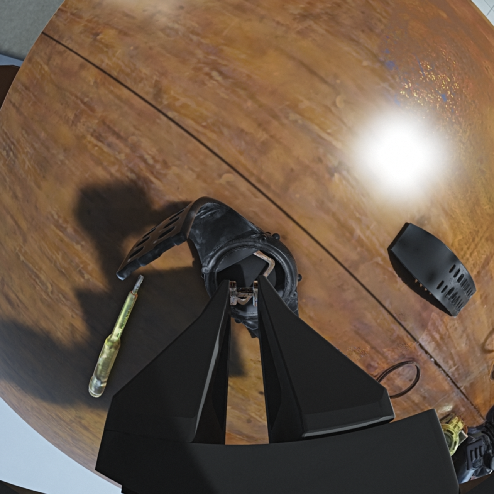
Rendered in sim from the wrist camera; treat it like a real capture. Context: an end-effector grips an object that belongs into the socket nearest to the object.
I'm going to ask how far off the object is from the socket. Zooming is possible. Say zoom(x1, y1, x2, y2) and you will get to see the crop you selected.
zoom(200, 230, 330, 360)
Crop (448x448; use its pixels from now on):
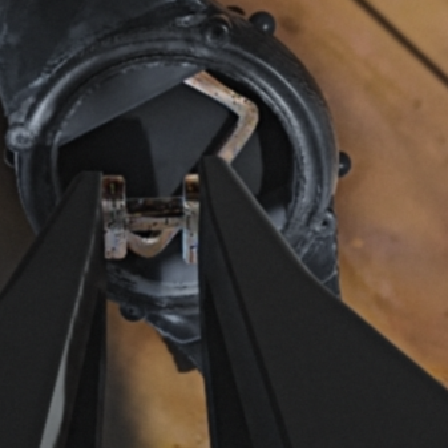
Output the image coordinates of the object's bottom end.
[154, 210]
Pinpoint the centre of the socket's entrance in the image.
[171, 183]
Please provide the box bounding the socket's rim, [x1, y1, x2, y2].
[48, 62, 298, 291]
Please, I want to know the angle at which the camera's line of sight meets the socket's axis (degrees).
24.8 degrees
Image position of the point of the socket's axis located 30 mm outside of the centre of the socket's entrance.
[150, 293]
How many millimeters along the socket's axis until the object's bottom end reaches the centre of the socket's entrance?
9.5 mm
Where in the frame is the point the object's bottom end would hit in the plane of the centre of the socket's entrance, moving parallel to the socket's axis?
[160, 181]
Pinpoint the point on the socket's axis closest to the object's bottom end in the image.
[166, 213]
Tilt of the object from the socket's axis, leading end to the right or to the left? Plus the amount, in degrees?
Left, 8.8 degrees
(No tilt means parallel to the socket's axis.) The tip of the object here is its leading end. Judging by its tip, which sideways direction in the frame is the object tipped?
Left
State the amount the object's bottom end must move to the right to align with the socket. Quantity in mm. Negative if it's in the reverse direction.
1.6
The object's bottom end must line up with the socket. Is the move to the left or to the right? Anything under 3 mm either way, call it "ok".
ok
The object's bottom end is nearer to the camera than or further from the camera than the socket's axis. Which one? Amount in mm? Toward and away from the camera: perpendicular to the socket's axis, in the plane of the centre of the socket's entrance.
0.0 mm
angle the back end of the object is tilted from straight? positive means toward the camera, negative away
-18.5°
